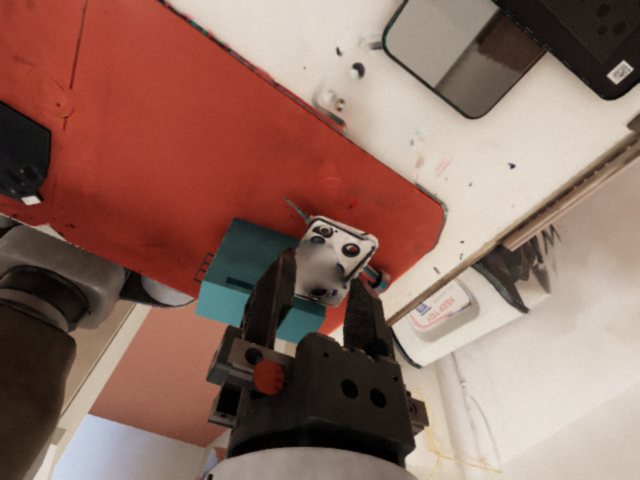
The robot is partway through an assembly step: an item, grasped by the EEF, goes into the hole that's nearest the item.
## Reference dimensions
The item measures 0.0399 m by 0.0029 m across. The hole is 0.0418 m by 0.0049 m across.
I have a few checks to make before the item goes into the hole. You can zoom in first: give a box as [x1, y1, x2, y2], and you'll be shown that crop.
[150, 130, 400, 380]
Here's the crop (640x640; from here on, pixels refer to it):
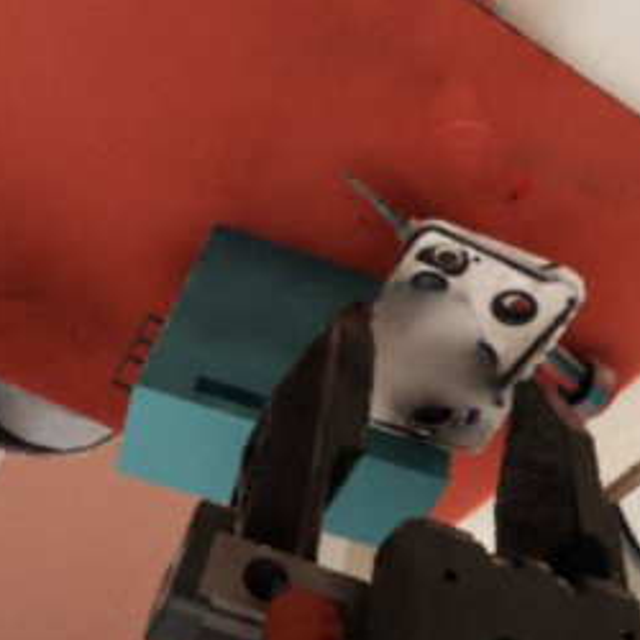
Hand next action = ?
Move the item 29.1 mm left and 8.2 mm closer to the camera. Then slide it straight in.
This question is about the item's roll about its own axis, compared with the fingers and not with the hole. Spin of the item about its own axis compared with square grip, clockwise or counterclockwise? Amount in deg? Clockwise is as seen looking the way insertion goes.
0.0°
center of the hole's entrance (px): (281, 408)
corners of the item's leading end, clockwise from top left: (334, 406), (470, 448), (469, 457), (332, 416)
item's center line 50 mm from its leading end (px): (484, 292)
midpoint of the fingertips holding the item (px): (448, 346)
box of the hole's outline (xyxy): [192, 374, 365, 442]
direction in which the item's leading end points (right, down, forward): [-0.37, 0.70, 0.62]
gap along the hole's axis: 1.7 mm
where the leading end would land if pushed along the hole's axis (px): (400, 436)
